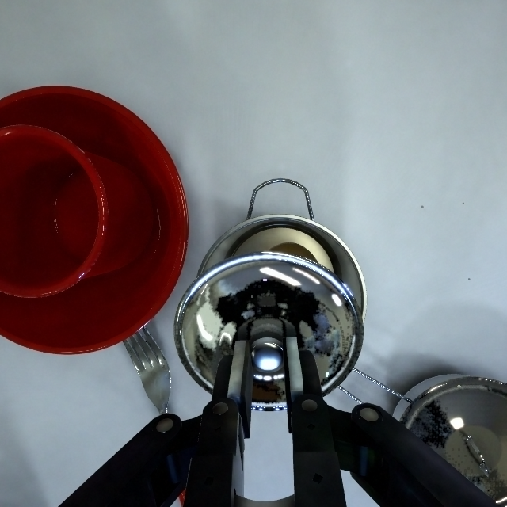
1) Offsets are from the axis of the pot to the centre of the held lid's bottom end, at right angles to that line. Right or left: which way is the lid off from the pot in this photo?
It's off to the left.
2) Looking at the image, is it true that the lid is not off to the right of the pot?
Yes
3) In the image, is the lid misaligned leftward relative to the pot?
Yes
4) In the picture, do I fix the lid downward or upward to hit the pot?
Fix it upward in the picture.
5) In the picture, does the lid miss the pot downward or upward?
It misses downward in the picture.
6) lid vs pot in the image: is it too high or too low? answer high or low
low
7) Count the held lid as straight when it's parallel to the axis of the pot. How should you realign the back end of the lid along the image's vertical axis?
Tilt it up
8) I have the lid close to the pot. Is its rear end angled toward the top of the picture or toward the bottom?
Bottom
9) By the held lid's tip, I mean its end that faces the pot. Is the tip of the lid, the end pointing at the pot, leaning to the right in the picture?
No
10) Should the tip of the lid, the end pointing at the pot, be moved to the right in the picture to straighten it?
Yes
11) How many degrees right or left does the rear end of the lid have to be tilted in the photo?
3° left.
